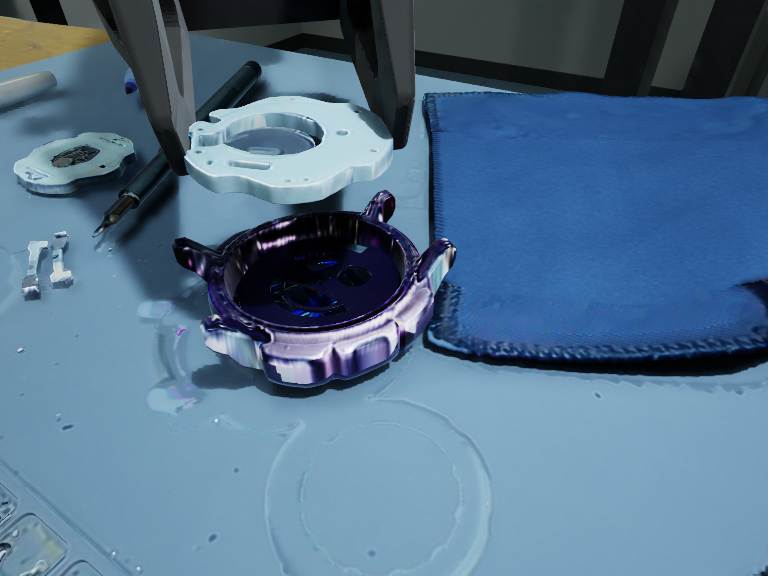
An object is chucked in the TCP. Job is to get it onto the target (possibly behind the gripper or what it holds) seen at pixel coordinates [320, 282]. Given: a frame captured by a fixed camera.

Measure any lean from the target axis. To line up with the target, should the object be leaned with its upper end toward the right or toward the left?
Its upper end should be leaned toward the left.
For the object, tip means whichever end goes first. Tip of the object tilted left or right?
Left
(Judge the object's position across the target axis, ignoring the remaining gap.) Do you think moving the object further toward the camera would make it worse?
No
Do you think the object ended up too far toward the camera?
No
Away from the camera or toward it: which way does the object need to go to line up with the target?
toward
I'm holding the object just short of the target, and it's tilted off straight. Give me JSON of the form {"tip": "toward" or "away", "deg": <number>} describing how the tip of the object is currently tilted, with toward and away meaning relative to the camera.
{"tip": "away", "deg": 1.9}
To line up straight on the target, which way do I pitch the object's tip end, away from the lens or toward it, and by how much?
Toward the lens, 1.9°
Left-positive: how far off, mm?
3 mm
